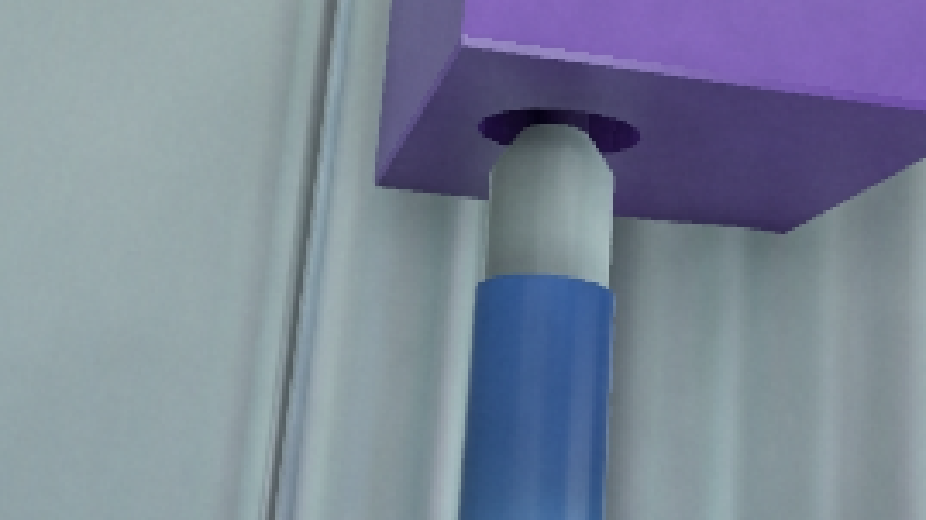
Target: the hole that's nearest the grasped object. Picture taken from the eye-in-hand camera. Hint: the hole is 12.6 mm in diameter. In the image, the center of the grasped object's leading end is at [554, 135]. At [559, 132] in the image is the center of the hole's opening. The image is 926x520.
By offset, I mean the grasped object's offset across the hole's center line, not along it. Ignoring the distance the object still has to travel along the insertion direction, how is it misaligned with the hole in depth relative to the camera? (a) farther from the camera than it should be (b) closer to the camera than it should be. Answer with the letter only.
b
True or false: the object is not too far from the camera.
True
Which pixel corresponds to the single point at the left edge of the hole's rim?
[477, 127]
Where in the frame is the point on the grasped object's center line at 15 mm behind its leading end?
[542, 334]
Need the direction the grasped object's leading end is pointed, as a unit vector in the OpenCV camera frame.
[0.06, -0.94, 0.34]
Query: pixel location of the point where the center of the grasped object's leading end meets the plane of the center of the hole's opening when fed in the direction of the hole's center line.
[556, 108]
